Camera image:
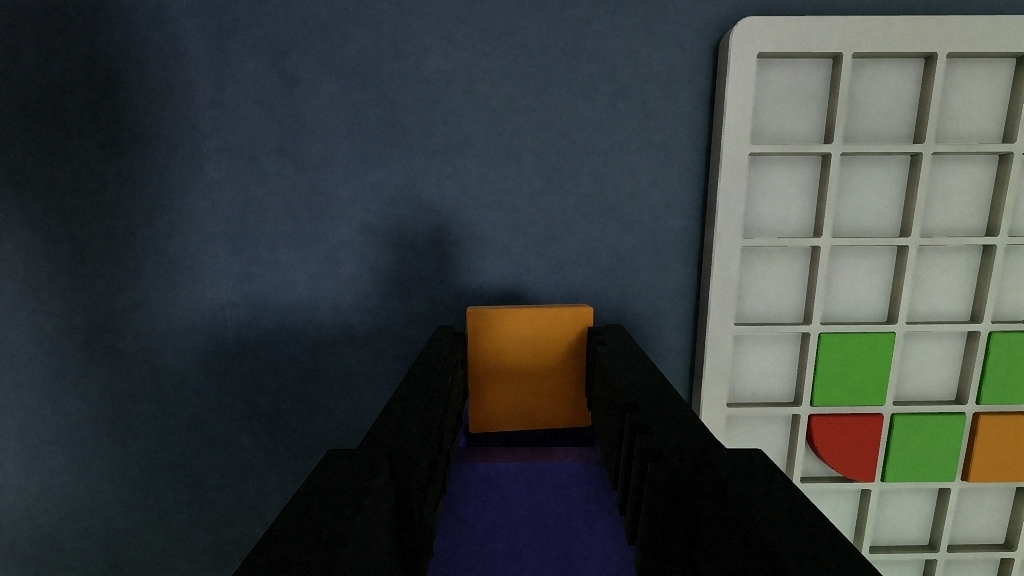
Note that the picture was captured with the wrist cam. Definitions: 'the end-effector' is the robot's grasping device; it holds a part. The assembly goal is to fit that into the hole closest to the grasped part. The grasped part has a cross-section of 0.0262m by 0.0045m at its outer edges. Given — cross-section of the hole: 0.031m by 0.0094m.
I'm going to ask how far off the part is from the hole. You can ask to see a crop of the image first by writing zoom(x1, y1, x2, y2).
zoom(370, 270, 640, 540)
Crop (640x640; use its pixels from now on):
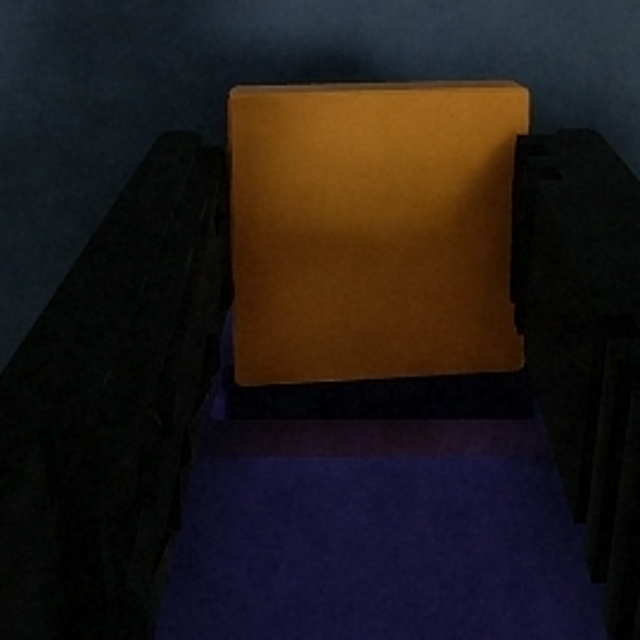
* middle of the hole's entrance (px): (381, 390)
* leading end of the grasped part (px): (378, 367)
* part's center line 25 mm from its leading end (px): (377, 99)
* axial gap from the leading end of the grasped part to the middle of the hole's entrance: 3.3 mm
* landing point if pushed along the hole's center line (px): (378, 400)
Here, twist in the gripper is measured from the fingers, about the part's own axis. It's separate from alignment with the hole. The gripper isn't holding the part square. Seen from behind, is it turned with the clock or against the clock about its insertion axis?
It's turned against the clock.
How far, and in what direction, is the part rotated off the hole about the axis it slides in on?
5.3 degrees counterclockwise
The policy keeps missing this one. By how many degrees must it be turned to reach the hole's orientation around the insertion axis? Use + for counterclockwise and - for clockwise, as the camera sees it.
-5.3°
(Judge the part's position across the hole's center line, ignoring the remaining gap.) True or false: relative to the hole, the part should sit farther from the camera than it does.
True
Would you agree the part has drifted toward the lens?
Yes
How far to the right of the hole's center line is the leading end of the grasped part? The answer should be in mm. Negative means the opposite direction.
-0.2
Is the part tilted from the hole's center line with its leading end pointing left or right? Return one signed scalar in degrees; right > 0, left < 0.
+0.2
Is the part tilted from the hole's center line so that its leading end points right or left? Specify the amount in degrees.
right, 0.2°
